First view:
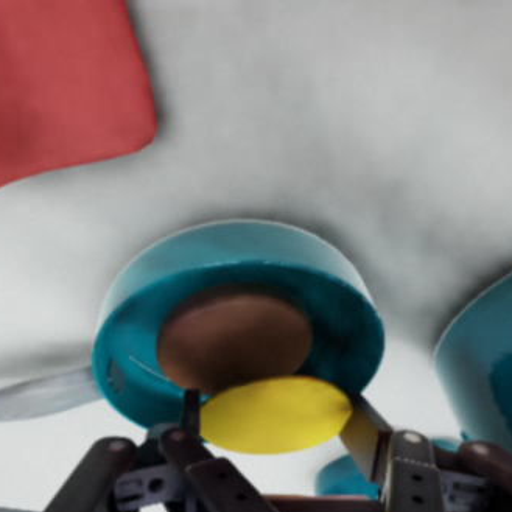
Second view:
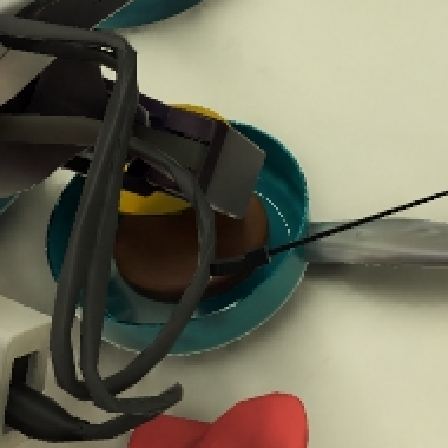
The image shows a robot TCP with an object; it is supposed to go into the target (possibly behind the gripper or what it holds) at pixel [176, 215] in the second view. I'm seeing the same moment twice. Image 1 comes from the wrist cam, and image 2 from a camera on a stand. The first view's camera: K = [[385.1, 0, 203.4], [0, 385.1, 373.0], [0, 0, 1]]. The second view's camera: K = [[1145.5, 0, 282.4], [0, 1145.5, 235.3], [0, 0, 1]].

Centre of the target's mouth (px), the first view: x=235, y=377
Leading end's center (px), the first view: x=271, y=418
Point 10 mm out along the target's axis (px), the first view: x=238, y=398
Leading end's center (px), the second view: x=163, y=161
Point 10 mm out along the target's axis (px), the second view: x=170, y=199
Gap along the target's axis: 7.9 mm
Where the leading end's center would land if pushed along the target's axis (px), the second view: x=168, y=174
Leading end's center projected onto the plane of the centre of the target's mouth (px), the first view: x=268, y=402

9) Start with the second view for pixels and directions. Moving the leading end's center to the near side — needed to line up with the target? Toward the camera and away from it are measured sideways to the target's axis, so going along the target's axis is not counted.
Yes

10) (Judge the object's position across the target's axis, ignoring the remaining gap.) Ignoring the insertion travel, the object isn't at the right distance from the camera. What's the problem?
It's too far from the camera.

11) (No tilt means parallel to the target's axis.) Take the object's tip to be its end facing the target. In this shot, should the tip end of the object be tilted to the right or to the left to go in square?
It should be tilted to the right.
